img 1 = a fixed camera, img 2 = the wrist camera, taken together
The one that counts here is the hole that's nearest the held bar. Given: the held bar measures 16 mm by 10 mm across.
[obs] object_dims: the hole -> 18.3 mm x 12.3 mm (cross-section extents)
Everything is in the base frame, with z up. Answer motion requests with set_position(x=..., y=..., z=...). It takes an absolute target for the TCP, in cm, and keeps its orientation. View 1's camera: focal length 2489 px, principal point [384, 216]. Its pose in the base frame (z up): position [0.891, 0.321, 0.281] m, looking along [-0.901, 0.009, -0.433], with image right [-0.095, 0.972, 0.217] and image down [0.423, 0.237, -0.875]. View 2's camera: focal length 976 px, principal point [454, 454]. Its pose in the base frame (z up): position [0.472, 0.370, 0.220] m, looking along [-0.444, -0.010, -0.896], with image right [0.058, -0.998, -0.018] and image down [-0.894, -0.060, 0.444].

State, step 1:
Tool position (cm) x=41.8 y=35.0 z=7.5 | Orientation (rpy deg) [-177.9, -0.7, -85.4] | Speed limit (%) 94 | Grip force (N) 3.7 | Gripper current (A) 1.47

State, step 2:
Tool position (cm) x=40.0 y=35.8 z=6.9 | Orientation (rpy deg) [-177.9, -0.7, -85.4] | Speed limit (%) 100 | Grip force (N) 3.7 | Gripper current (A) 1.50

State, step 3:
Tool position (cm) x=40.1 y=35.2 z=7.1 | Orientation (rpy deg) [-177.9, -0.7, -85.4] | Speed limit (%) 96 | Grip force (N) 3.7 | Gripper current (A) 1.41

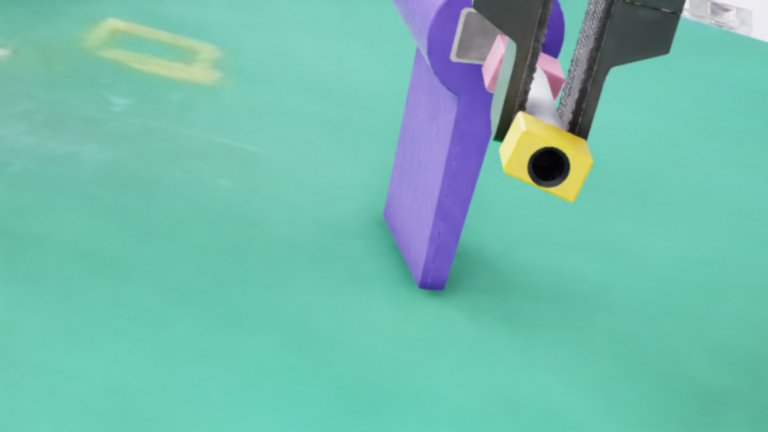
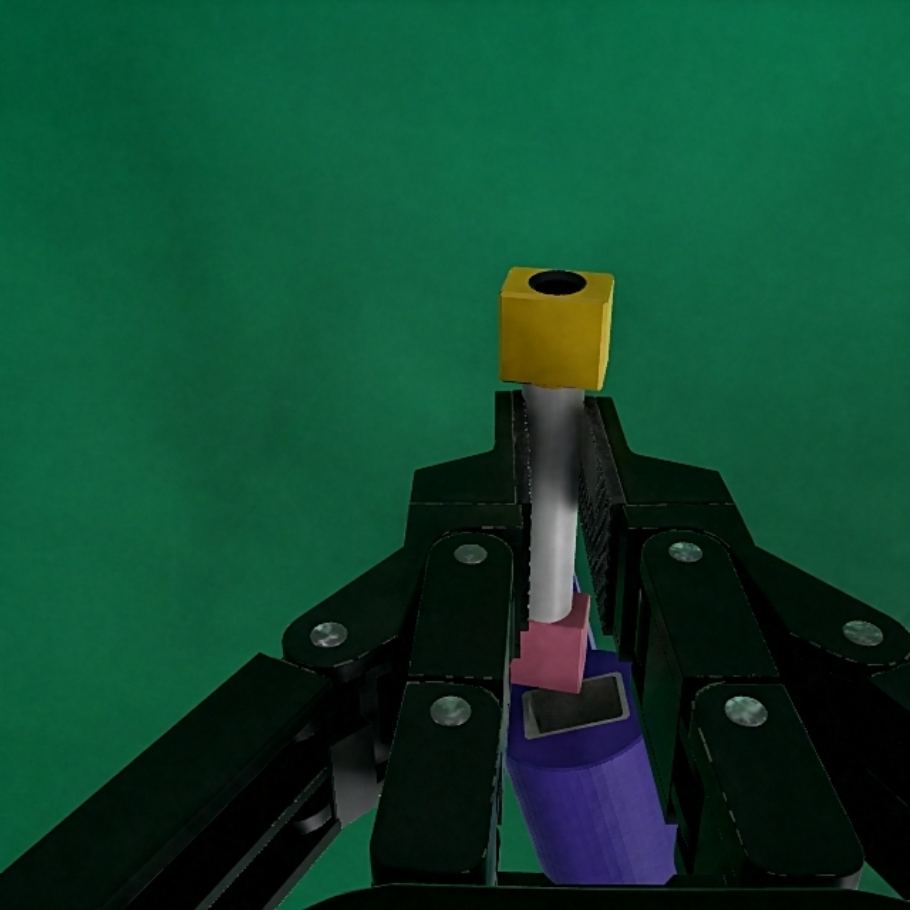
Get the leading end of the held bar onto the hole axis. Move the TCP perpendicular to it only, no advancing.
set_position(x=40.2, y=34.8, z=7.4)
